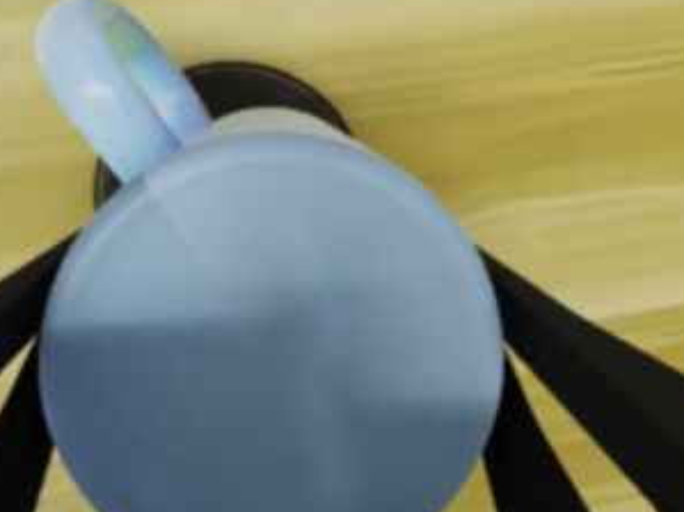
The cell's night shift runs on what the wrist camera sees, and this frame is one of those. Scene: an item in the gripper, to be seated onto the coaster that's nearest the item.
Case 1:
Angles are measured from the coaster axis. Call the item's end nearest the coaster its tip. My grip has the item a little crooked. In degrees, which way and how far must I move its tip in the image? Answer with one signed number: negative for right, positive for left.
3°
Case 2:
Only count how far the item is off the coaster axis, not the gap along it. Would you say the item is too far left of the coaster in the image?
No
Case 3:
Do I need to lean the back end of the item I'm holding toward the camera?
No.
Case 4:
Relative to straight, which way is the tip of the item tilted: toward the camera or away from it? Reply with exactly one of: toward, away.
away
